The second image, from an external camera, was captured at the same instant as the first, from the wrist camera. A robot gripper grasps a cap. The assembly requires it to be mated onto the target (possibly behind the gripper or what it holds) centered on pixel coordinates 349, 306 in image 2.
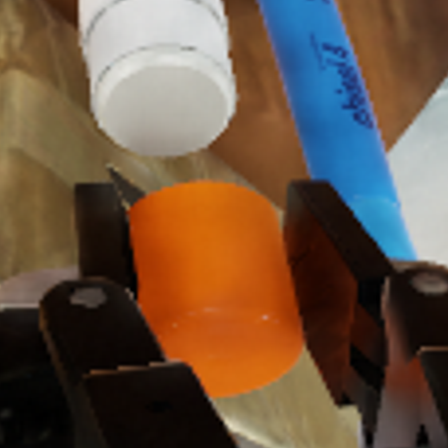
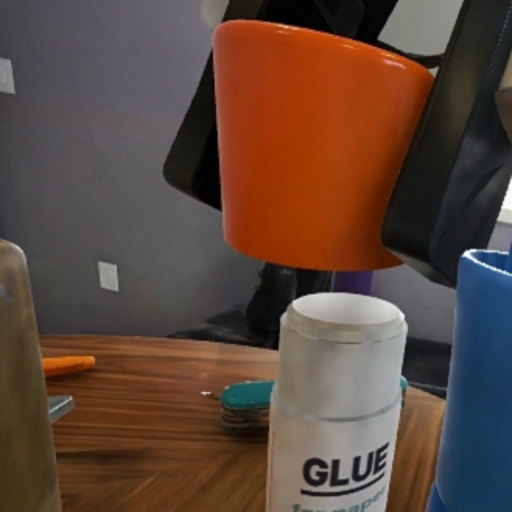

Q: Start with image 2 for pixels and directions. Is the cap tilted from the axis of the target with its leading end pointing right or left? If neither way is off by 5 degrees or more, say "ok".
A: ok

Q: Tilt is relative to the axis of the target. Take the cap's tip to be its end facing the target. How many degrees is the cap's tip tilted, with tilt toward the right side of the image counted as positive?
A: 2°

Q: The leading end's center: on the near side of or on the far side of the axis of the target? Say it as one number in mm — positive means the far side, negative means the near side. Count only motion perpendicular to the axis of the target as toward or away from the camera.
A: -14.1

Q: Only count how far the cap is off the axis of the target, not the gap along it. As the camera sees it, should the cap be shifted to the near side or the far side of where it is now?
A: the far side

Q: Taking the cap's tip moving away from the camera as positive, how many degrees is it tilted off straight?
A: 6°

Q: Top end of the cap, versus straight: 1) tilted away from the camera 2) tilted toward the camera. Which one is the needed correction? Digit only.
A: 1
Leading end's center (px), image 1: (196,231)
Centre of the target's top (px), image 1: (167,112)
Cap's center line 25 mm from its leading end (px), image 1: (214,360)
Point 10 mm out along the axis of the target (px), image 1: (172,152)
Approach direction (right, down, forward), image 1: [0.02, -0.67, 0.74]
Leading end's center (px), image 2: (328,242)
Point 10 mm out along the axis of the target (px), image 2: (354,257)
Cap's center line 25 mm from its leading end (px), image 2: (332,56)
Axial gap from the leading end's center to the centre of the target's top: 14.5 mm
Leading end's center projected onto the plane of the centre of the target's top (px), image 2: (321,329)
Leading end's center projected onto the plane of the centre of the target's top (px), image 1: (188,172)
